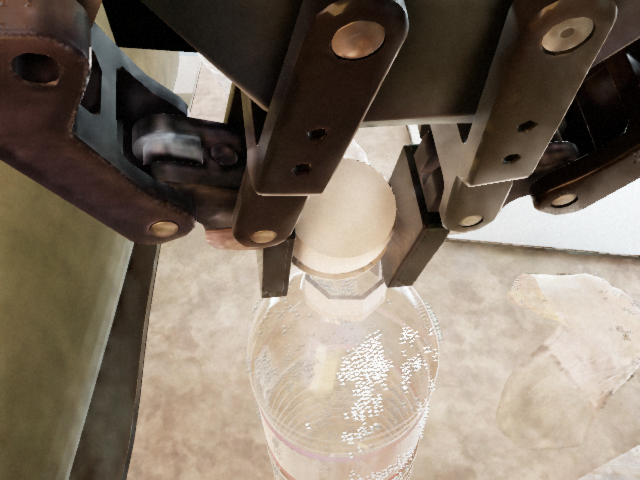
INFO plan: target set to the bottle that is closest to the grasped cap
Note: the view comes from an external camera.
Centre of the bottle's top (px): (346, 266)
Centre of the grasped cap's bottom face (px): (333, 226)
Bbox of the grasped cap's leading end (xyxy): [276, 174, 391, 280]
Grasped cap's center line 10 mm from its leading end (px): (337, 211)
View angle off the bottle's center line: 38°
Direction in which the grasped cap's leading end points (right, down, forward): [-0.06, 0.34, 0.94]
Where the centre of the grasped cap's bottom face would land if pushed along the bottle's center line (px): (332, 269)
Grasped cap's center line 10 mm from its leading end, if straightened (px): (334, 199)
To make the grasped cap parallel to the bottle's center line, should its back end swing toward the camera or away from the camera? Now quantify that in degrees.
Away, 20°
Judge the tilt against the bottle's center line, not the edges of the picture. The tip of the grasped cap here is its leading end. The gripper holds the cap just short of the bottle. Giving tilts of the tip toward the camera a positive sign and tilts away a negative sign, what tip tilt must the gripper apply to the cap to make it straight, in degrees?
+20°
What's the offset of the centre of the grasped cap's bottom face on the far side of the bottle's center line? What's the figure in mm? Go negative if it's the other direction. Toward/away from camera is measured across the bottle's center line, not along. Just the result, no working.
-1
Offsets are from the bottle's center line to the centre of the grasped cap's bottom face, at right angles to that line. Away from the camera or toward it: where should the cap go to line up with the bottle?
Away from it
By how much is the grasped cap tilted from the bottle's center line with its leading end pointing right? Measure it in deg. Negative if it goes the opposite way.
-5
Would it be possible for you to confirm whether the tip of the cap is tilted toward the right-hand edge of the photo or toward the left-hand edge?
It is tilted toward the left-hand edge.
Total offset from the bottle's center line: 4 mm
